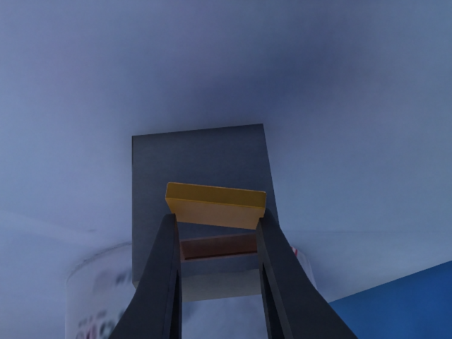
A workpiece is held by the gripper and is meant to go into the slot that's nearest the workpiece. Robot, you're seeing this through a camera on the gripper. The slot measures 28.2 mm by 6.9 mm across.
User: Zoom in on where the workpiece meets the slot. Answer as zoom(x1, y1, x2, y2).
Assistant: zoom(160, 140, 330, 310)
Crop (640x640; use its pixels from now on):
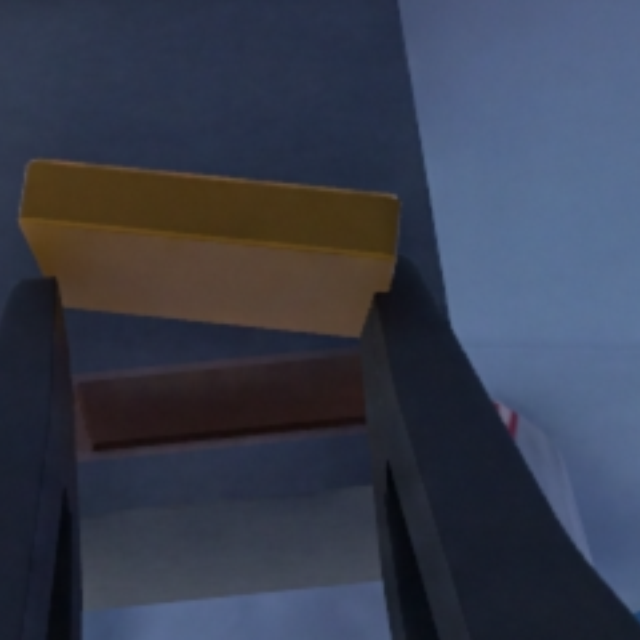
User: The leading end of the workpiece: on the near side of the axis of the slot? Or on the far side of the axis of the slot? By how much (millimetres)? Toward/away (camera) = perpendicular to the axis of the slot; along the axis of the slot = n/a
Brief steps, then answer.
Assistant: Leading end at (220, 295), slot at (230, 402)
Gap along the axis ≈ 23.9 mm
Pushed straight in, it lands at (231, 406)
Its miss has a component of 4.4 px to the near side
Scale that way ≈ 10.22 px/mm
Offset = 4.4 / 10.22 = 0.4 mm
Final answer: Near side, 0.4 mm
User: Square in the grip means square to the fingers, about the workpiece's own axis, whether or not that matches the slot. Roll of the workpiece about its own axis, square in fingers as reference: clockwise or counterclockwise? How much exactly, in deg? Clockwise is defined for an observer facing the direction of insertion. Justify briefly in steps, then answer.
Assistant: Across its leading end, its midline runs from (60, 279) to (380, 312)
Square in the fingers, that would run from (59, 307) to (380, 283)
So it's rolled about 10° clockwise
Final answer: Clockwise, 10°
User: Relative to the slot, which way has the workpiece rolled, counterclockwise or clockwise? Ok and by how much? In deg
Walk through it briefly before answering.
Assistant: Across its leading end, its midline runs from (60, 279) to (380, 312)
Matched to the slot, that would run from (59, 311) to (380, 279)
So it's rolled about 12° clockwise
Final answer: Clockwise, 12°
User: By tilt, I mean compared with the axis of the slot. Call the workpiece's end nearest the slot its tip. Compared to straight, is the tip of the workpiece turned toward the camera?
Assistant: No
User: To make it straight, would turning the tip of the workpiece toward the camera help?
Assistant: Yes
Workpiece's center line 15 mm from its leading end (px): (214, 248)
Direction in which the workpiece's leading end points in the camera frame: [0.01, 0.32, 0.95]
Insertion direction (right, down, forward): [0.03, 0.51, 0.86]
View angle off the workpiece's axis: 13°
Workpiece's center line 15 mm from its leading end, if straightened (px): (211, 209)
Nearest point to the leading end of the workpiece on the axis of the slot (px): (219, 290)
